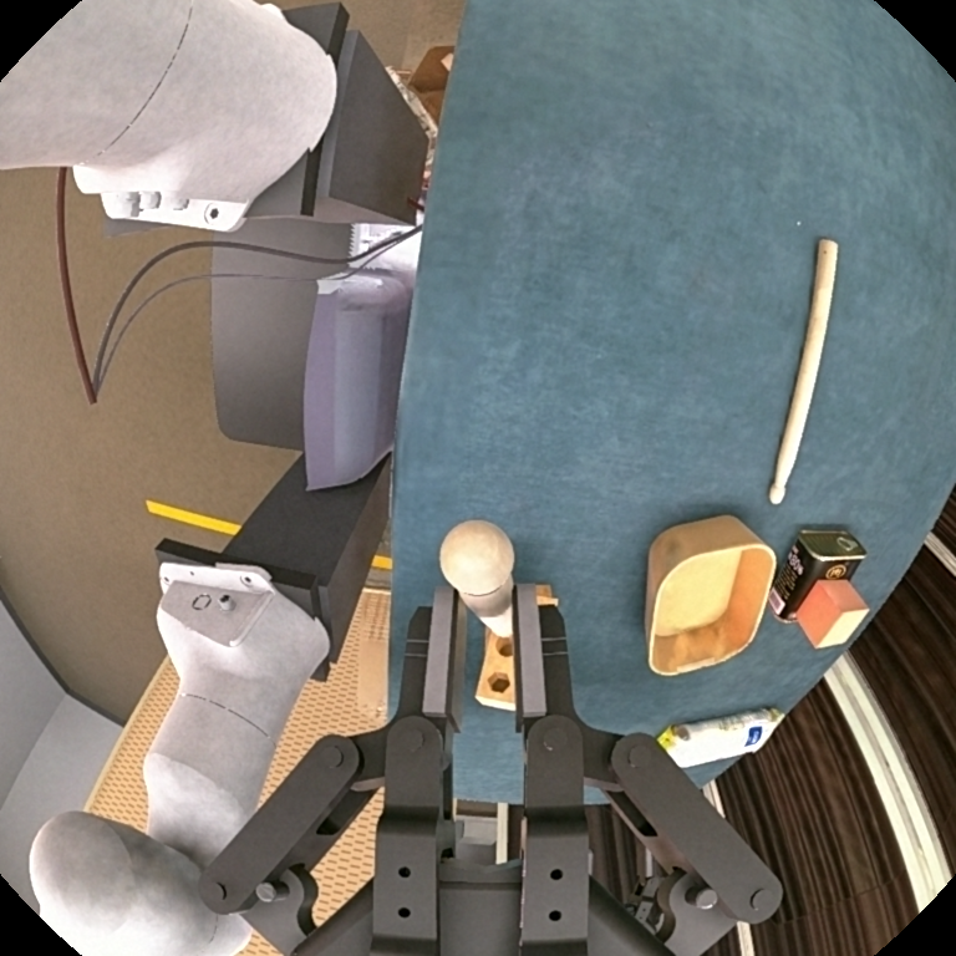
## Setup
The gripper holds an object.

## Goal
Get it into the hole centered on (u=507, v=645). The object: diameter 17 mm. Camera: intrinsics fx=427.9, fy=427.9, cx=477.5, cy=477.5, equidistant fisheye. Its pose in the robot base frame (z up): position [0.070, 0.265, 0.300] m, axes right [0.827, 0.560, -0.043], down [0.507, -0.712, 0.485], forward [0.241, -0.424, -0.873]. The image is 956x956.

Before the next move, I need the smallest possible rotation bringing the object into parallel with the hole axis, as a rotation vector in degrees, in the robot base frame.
[-10, -9, 1]
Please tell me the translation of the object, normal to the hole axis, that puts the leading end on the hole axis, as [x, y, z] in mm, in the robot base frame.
[4.0, -2.3, 9.4]
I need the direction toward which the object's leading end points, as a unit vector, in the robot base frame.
[0.49, -0.62, -0.62]
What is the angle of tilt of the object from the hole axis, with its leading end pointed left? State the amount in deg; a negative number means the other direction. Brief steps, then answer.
Leading end at [503, 624]
50 mm back along its center line: [501, 619]
If it were straight, that would be at [498, 600]
The difference has a component of 1.9 px right
At about 1.69 px/mm, that's 1.9 / 1.69 = 1.1 mm
Its rear end leans asin(1.1 / 50) = 1° that way, so its leading end points left
Answer: 1
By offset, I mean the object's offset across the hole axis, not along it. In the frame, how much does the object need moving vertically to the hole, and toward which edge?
10.4 mm, toward the bottom edge
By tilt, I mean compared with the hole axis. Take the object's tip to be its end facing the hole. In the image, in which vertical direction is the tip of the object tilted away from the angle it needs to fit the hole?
Up
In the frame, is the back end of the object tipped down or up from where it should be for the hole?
down
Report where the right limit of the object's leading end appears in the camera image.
[515, 623]
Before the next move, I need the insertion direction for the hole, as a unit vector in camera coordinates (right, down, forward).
[0.11, 0.59, 0.80]
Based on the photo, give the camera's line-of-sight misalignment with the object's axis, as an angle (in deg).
4°
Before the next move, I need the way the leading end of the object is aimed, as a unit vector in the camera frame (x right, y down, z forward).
[0.08, 0.39, 0.92]
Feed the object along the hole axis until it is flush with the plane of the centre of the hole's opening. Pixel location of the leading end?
[504, 632]
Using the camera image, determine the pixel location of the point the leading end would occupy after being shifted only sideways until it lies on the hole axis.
[506, 638]
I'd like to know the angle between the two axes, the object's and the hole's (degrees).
13°
